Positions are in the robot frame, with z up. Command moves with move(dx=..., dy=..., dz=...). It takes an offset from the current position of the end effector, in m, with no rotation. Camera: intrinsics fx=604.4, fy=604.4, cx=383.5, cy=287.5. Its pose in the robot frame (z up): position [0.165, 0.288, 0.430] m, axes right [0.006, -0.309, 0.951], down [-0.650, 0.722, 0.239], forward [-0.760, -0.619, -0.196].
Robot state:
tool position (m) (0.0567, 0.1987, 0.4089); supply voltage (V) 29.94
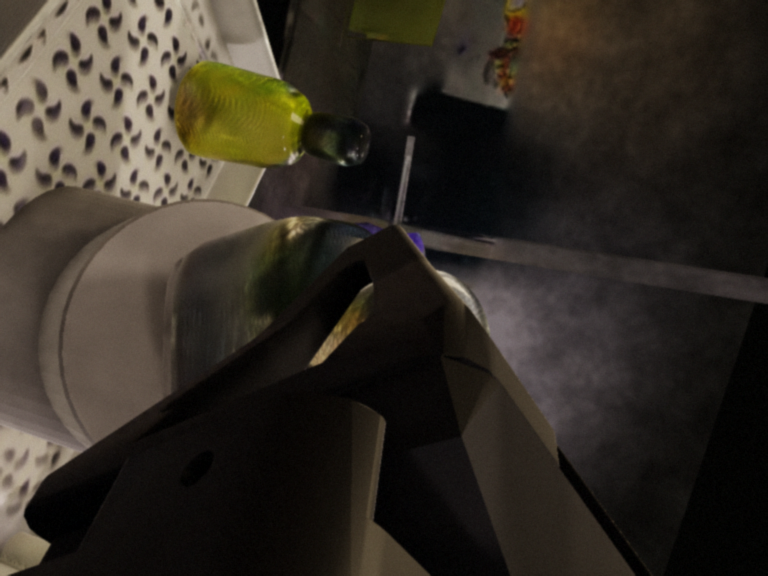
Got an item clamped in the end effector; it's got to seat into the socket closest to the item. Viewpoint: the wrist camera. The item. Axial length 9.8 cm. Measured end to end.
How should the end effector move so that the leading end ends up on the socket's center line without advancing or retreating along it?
move(dx=-0.0036, dy=-0.0031, dz=0.0041)
